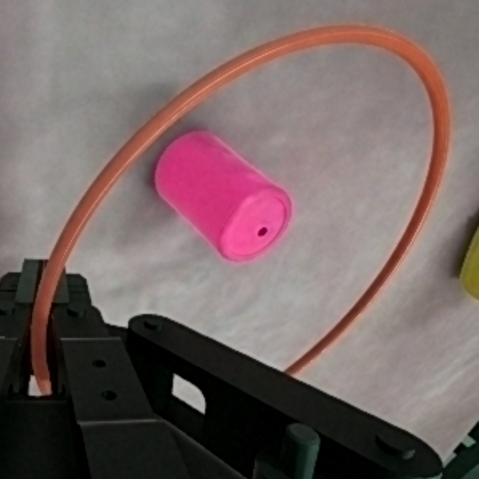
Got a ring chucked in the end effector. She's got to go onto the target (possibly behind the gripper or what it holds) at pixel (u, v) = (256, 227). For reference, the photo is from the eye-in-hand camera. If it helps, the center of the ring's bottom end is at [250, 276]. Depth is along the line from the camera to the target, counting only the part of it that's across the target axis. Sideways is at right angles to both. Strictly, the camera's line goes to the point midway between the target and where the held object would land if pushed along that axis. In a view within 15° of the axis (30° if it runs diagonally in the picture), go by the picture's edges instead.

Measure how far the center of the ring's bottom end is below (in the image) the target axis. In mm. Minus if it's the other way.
+12.9

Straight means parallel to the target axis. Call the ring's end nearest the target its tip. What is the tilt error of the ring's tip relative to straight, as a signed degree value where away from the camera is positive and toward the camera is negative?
-3.2°
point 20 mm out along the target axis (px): [304, 263]
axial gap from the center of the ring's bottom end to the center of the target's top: 9.5 mm
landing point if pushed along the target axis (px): [230, 259]
